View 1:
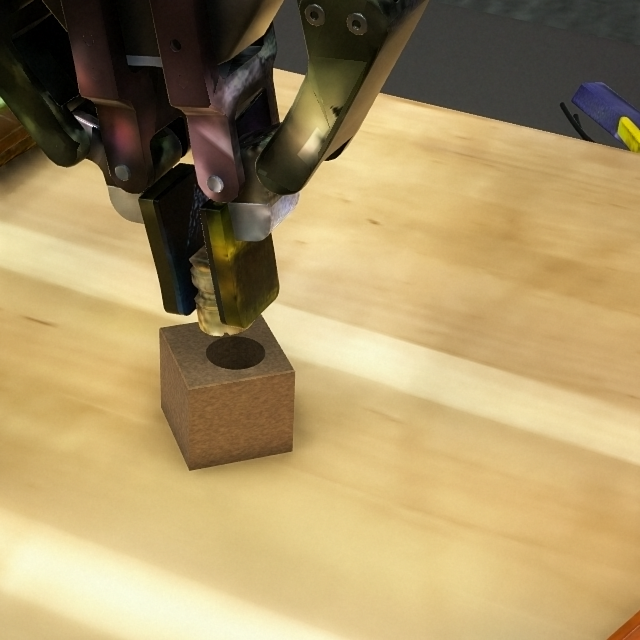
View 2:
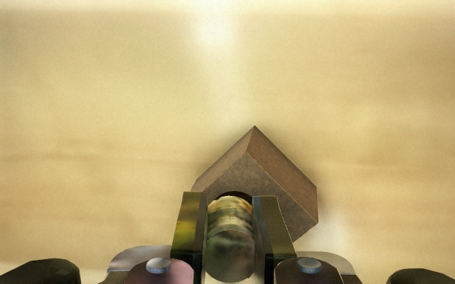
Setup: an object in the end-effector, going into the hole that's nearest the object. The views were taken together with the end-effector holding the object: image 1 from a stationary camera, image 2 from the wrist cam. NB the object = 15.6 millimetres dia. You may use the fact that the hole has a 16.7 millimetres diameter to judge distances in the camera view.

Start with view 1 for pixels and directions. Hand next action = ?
Tilt the object's back end 9° to the right and 3° nearer to the camera, pivoting on its leading end. Shift the object 2 mm to the right and 5 mm further from the camera. Then guide it straight in.
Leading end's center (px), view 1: (227, 324)
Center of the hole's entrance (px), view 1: (235, 352)
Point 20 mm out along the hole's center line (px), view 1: (236, 292)
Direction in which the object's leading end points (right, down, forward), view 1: [0.12, 0.86, 0.50]
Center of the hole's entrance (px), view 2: (235, 215)
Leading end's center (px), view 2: (229, 219)
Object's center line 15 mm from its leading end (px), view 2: (230, 243)
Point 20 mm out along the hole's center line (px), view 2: (226, 248)
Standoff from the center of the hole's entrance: 12 mm
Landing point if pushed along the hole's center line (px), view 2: (235, 200)
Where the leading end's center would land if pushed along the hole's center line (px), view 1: (227, 361)

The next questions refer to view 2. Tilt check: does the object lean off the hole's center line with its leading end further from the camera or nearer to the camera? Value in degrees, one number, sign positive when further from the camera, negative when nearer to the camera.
4
